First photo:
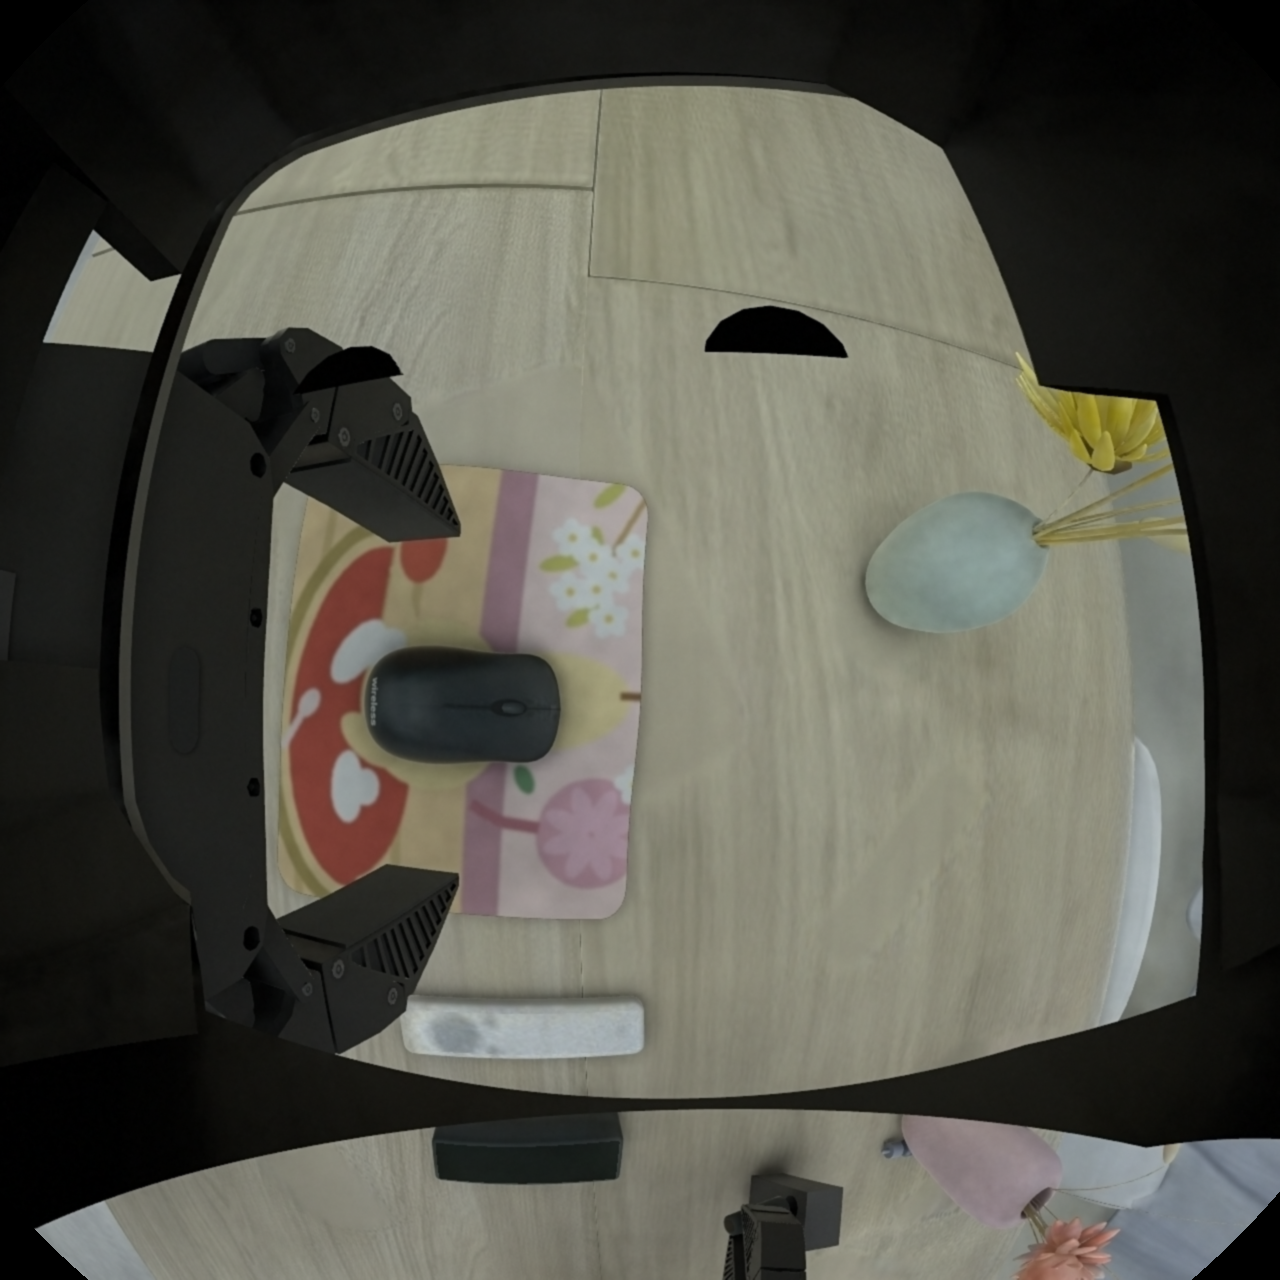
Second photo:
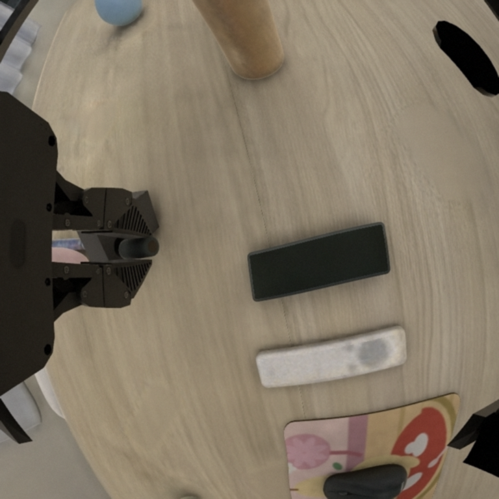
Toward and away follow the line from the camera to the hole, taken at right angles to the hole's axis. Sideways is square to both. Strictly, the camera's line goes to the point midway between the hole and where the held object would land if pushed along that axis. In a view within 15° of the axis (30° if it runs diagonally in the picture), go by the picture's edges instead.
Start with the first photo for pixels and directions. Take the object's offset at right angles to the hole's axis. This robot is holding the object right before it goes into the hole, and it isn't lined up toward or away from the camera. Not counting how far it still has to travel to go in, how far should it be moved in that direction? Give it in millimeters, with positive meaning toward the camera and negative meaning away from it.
-2.4 mm
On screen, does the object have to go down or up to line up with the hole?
Down
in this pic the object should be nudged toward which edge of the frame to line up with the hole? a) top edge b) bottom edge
b
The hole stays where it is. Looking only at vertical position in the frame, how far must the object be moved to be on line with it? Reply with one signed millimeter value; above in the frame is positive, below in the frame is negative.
-1.3 mm
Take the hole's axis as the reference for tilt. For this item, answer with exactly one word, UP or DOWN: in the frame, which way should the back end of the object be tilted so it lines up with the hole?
UP
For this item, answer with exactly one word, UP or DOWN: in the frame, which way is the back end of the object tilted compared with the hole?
DOWN
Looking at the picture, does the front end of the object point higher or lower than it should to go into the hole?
higher
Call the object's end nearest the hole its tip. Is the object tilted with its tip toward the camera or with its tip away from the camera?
It's tilted 10° with its tip away from the camera.
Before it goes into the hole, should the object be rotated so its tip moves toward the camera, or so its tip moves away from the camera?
It should be rotated so its tip moves toward the camera.
